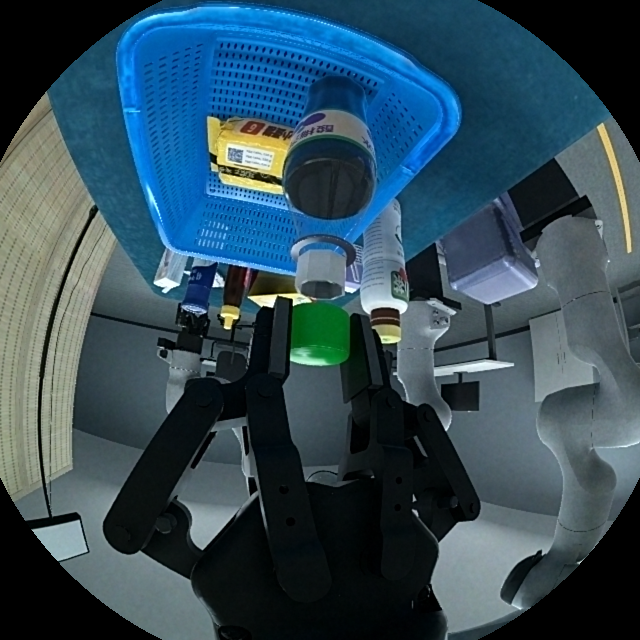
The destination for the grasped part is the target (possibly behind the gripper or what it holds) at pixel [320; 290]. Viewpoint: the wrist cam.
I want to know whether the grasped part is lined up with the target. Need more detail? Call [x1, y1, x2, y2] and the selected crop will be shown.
[260, 270, 390, 400]
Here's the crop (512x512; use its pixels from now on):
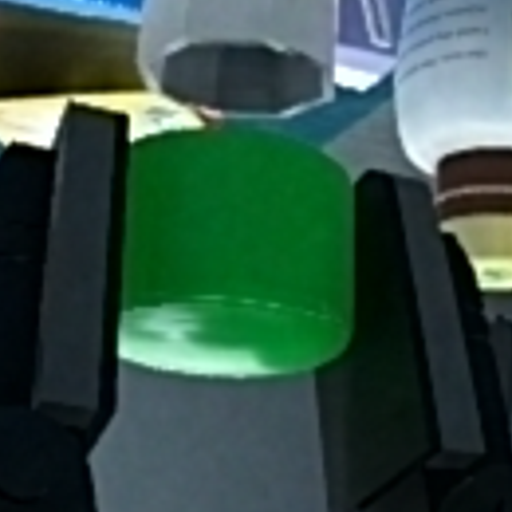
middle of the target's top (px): [237, 81]
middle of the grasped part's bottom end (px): [224, 190]
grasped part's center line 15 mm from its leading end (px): [217, 309]
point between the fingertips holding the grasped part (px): [227, 230]
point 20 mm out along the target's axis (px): [224, 239]
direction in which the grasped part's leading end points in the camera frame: [0.05, -0.90, 0.43]
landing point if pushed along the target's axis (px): [233, 86]
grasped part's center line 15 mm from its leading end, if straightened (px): [214, 314]

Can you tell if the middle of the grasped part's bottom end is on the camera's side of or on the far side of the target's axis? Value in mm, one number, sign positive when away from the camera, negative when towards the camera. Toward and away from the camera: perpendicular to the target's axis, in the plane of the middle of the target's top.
1.7

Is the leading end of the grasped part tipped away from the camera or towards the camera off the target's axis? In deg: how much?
away, 9 degrees

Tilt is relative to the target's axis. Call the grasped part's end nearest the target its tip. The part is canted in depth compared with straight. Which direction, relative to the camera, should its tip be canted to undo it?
Toward the camera

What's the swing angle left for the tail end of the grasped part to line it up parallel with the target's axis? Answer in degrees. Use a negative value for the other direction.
1

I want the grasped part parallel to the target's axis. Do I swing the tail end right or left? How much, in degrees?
left, 1 degree
